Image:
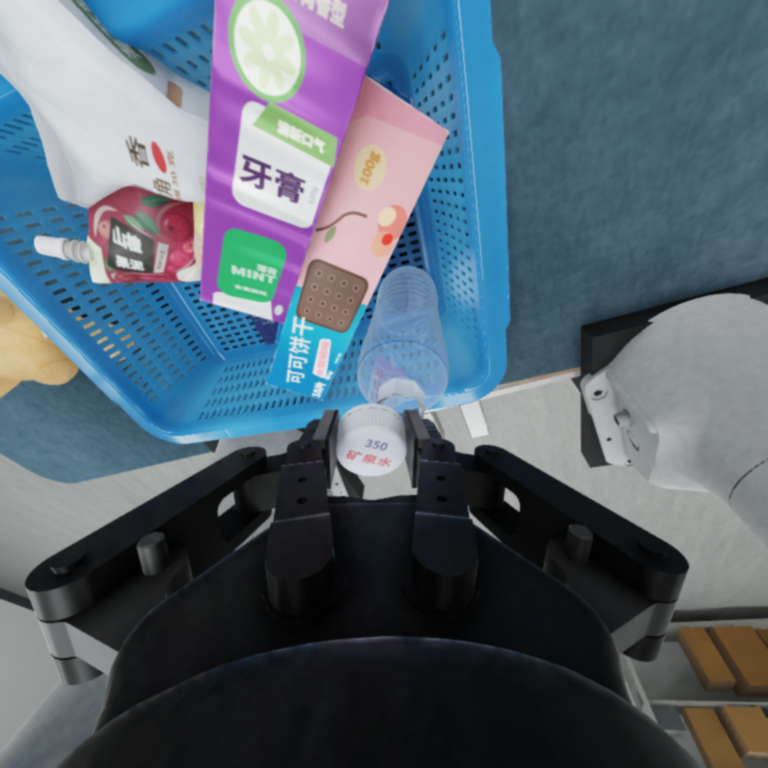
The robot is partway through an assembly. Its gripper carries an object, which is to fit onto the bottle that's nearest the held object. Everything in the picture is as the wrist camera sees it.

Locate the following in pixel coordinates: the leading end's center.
(371, 428)
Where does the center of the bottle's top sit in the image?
(399, 412)
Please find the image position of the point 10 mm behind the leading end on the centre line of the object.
(371, 443)
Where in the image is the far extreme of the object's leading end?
(369, 451)
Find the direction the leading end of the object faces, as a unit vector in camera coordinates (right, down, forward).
[-0.04, -0.57, 0.82]
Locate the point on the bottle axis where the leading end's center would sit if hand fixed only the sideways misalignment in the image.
(398, 430)
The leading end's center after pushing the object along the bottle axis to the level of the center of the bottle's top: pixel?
(374, 411)
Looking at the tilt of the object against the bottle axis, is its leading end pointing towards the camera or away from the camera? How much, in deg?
2° away
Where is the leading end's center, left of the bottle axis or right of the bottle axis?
Left
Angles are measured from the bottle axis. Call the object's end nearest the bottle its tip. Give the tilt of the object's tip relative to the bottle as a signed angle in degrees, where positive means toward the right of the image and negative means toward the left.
-7°
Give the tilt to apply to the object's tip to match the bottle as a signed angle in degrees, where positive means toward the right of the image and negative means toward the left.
+7°
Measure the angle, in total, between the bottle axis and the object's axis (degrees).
7
